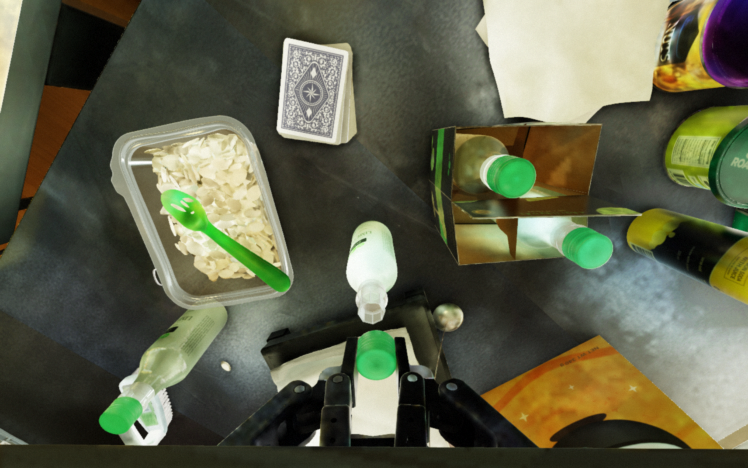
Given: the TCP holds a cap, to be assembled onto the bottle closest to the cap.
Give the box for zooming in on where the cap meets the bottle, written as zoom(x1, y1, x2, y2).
zoom(310, 280, 410, 380)
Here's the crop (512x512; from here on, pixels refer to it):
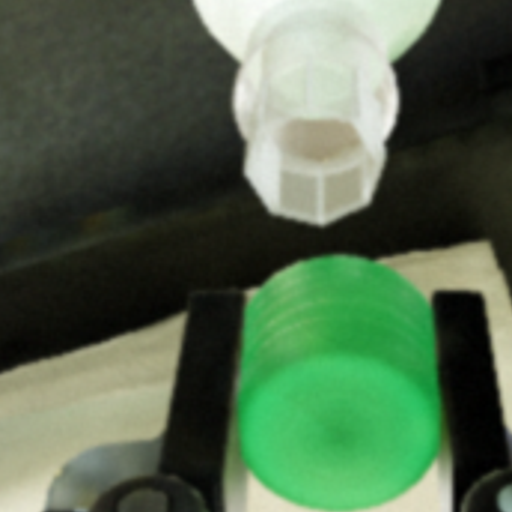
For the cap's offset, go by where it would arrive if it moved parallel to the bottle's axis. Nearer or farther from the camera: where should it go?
nearer
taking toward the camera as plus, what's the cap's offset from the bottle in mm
-6 mm
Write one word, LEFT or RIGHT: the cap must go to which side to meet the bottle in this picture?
LEFT
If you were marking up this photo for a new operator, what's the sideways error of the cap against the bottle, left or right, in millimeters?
Right, 3 mm
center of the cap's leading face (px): [339, 331]
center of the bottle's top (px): [315, 165]
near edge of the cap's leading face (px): [339, 248]
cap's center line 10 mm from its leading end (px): [338, 386]
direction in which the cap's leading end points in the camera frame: [0.01, -0.33, 0.95]
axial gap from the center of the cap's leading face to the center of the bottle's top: 29 mm
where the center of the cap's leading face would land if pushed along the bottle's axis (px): [337, 198]
